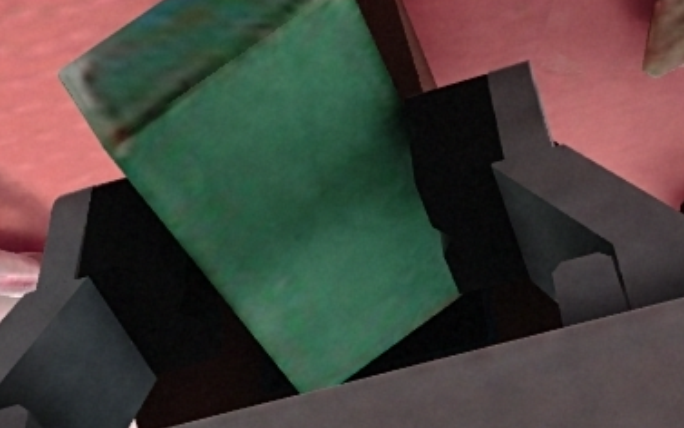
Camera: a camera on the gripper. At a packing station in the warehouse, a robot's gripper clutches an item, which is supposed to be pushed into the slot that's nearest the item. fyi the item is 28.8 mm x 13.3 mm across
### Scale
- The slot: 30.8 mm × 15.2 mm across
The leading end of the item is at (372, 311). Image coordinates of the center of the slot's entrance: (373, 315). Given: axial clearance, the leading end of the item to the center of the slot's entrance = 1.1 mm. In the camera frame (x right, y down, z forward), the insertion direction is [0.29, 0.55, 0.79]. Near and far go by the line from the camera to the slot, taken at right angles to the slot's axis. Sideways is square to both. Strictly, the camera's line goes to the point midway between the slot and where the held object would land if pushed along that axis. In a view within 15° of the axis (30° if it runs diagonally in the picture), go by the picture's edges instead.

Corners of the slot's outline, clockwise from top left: (266, 292), (473, 243), (489, 340), (271, 387)
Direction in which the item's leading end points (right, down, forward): [0.29, 0.55, 0.79]
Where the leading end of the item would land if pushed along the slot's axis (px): (375, 314)
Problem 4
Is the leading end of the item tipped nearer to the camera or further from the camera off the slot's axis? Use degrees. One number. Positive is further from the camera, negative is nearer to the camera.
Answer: 0
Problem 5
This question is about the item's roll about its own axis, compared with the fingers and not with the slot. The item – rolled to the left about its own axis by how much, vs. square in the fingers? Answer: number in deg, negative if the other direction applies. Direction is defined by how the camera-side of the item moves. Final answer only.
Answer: -25
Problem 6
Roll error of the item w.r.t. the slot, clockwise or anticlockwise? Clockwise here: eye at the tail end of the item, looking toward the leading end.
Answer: Anticlockwise
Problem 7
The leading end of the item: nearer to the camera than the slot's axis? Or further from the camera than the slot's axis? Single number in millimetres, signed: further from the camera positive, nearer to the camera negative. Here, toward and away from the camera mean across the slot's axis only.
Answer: -0.1
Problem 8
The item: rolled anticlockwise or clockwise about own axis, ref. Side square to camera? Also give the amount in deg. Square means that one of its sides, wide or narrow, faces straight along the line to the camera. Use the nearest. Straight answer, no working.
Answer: Anticlockwise, 5°
